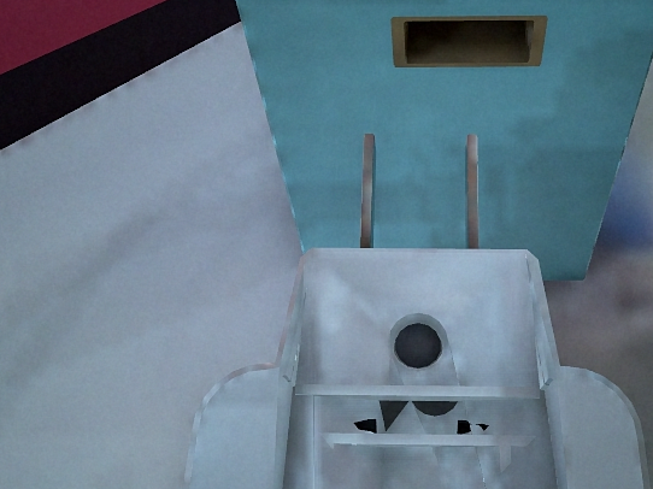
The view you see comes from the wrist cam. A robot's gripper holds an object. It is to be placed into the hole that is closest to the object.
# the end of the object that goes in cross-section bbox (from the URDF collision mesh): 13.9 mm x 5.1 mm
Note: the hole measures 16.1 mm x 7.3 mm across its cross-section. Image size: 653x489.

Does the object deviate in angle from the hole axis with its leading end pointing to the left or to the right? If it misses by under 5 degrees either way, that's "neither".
neither
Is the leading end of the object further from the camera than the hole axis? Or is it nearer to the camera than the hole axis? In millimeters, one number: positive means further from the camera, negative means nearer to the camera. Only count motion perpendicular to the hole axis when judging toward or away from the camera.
5.2
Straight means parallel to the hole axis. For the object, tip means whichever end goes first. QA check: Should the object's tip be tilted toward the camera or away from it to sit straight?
The tip should be tilted 12° away from the camera.
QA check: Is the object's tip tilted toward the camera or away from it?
The tip is tilted 12° toward the camera.
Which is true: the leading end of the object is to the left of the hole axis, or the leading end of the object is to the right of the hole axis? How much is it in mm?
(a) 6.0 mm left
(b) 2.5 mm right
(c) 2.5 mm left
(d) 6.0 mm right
a
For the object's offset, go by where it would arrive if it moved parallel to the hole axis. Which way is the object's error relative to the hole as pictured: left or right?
Left
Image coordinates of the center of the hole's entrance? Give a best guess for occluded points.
[468, 42]
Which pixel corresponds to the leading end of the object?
[420, 142]
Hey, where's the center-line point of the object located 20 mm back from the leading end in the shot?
[418, 295]
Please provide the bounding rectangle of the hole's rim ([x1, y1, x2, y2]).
[403, 20, 534, 63]
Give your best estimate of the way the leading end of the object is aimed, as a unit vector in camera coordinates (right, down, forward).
[0.02, -0.94, 0.33]
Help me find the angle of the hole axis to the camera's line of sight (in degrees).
44 degrees
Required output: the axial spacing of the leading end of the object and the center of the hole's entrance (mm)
11.9 mm
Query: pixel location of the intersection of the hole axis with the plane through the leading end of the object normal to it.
[469, 113]
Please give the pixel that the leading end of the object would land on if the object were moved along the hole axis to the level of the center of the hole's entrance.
[421, 72]
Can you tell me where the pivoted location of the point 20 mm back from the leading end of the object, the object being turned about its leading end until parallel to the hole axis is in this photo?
[418, 281]
